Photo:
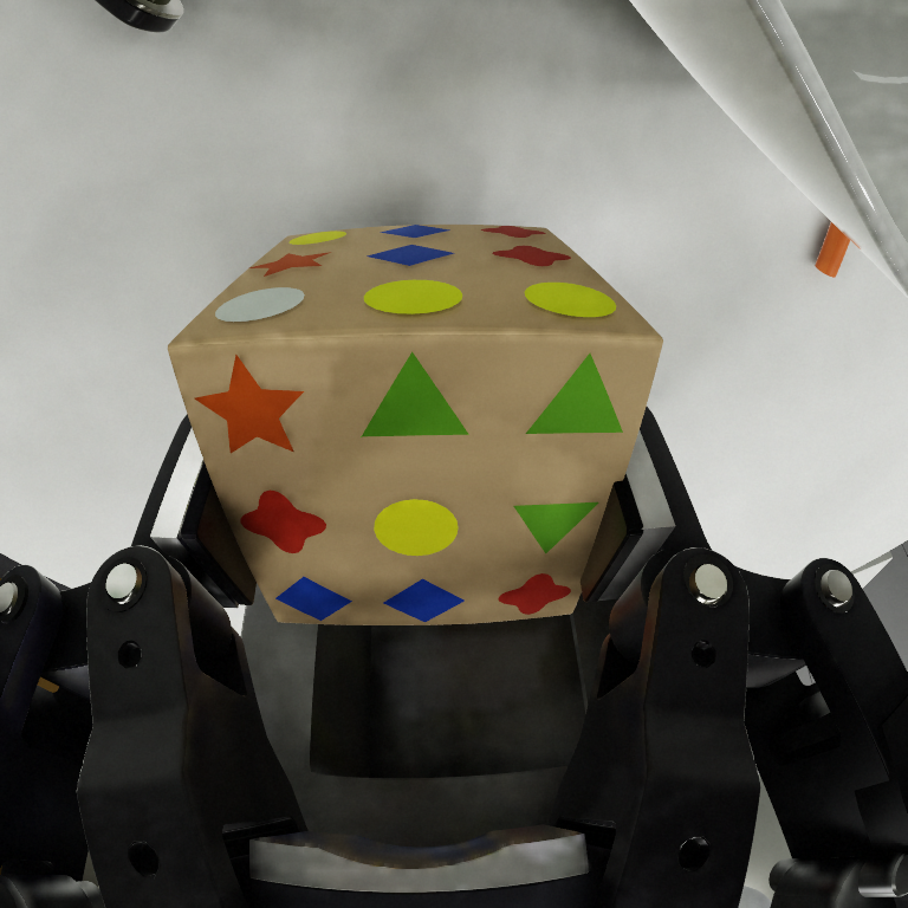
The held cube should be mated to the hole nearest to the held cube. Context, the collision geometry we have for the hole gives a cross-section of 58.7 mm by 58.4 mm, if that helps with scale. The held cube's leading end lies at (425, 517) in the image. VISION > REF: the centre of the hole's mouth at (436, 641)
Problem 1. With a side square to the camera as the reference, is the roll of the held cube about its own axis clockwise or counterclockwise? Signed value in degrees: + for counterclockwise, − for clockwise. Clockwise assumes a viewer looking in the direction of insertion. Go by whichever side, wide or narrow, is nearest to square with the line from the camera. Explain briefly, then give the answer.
Across its leading end, its midline runs from (302, 521) to (550, 510)
Square to the camera, that would run from (301, 525) to (549, 506)
So it's rolled about 2° clockwise
Answer: -2

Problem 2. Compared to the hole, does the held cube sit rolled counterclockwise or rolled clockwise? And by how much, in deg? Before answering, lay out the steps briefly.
Across its leading end, its midline runs from (302, 521) to (550, 510)
Matched to the hole, that would run from (303, 518) to (551, 513)
So it's rolled about 2° counterclockwise
Answer: counterclockwise, 2°

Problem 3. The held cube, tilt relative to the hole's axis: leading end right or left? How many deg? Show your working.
Leading end at (425, 517)
50 mm back along its center line: (410, 284)
If it were straight, that would be at (320, 324)
The difference has a component of 78.4 px right
At about 6.62 px/mm, that's 78.4 / 6.62 = 11.8 mm
Its rear end leans asin(11.8 / 50) = 14° that way, so its leading end points left
Answer: left, 14°

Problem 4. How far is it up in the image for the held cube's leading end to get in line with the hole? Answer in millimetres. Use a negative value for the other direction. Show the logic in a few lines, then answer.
Leading end at (425, 517), hole at (436, 641)
Gap along the axis ≈ 13.8 mm
Pushed straight in, it lands at (443, 547)
Its miss has a component of 93.3 px up in the image
Scale that way ≈ 4.05 px/mm
Offset = 93.3 / 4.05 = 23.0 mm
Answer: -23.0

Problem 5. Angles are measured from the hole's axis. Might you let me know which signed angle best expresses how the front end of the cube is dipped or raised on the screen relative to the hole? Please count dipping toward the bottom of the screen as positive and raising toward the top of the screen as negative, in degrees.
+10°

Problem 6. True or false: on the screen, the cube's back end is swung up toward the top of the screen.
True
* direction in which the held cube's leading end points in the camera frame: [0.01, 0.78, 0.63]
